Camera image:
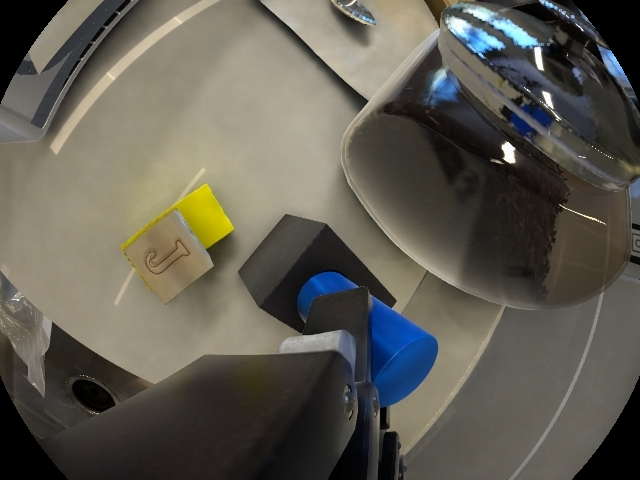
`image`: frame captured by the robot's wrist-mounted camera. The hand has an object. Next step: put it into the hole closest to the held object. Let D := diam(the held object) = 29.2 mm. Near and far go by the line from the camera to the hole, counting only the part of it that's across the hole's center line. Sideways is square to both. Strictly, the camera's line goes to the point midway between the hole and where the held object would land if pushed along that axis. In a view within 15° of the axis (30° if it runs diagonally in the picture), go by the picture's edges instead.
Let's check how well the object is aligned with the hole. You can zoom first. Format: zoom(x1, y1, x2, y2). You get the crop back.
zoom(240, 230, 460, 450)
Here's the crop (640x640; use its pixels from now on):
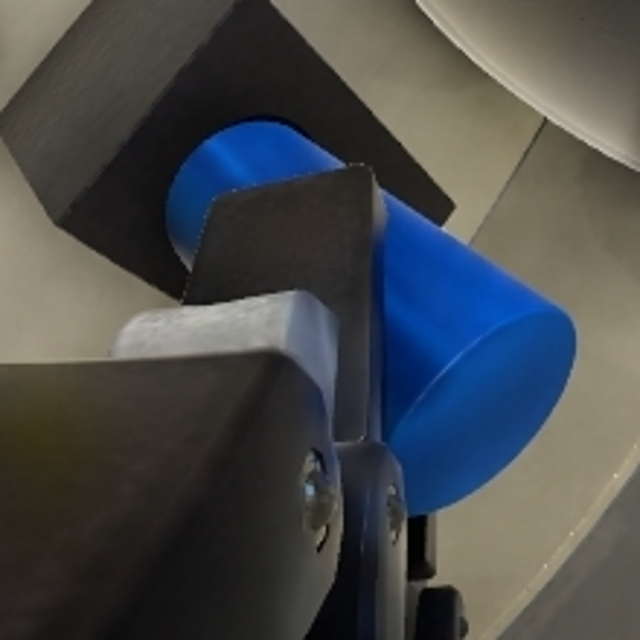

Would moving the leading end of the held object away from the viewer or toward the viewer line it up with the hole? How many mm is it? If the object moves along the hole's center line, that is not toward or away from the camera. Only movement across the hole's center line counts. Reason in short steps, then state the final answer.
Leading end at (245, 200), hole at (253, 194)
Gap along the axis ≈ 7.8 mm
Pushed straight in, it lands at (223, 184)
Its miss has a component of 30.1 px toward the viewer
Scale that way ≈ 4.32 px/mm
Offset = 30.1 / 4.32 = 7.0 mm
=> 7.0 mm away

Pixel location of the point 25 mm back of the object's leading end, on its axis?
(322, 274)

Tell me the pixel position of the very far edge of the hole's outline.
(301, 230)

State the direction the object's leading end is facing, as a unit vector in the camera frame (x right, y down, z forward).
[-0.42, -0.22, 0.88]

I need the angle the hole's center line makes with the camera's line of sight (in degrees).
39

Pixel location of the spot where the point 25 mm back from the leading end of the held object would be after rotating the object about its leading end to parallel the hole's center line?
(333, 266)
